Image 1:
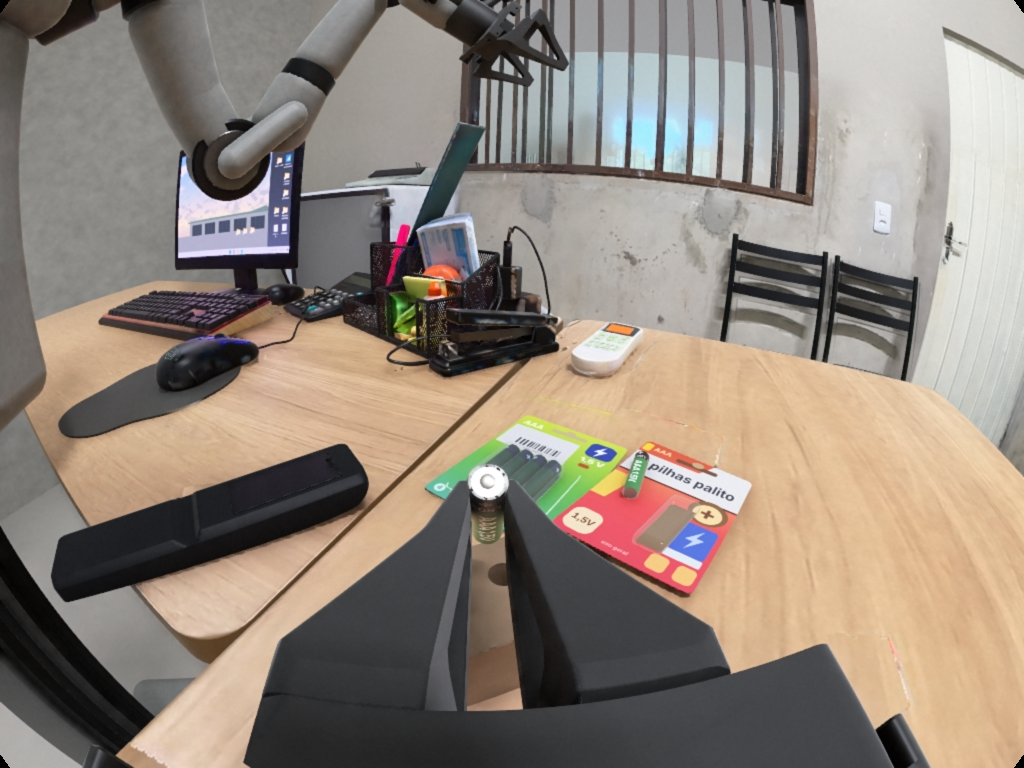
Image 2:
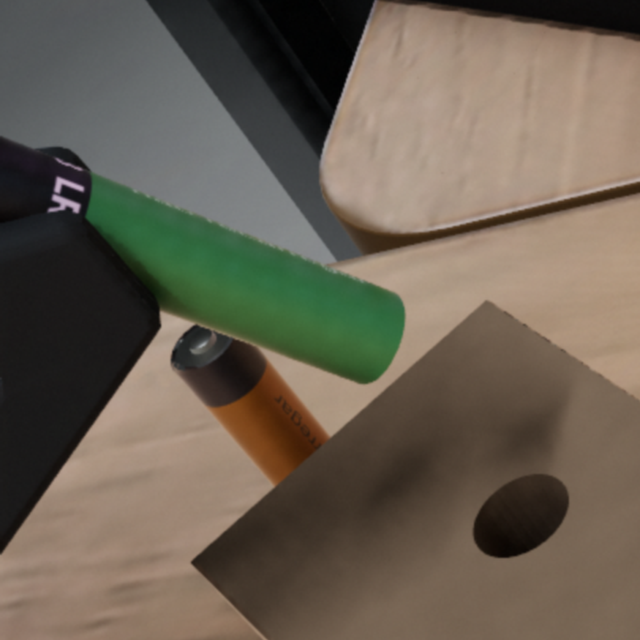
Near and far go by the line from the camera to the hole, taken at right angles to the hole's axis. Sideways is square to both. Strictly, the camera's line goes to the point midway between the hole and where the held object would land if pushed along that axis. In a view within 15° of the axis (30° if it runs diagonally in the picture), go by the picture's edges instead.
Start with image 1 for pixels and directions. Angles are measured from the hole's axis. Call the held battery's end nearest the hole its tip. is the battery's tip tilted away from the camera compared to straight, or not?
yes

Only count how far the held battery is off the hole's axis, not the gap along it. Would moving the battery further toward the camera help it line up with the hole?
No

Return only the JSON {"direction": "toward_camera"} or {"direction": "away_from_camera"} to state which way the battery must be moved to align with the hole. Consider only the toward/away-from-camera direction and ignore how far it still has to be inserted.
{"direction": "away_from_camera"}

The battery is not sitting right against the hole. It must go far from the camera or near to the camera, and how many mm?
Far from the camera, by 2 mm.

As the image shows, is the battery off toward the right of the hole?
No

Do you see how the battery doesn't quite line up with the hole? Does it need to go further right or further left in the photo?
It needs to go further right.
